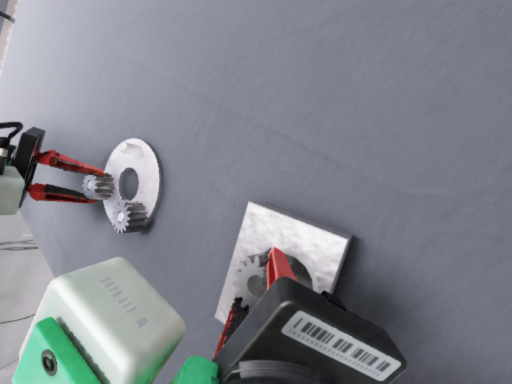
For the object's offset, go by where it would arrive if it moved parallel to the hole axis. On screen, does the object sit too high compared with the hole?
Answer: Yes
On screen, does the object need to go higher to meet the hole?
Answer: No
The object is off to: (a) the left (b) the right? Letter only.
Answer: a
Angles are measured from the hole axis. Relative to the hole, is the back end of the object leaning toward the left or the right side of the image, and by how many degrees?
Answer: Toward the left side, 5 degrees
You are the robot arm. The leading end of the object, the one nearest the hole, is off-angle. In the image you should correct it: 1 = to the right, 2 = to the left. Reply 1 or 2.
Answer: 2
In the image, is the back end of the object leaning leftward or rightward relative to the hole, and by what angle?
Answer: Leftward, 5°
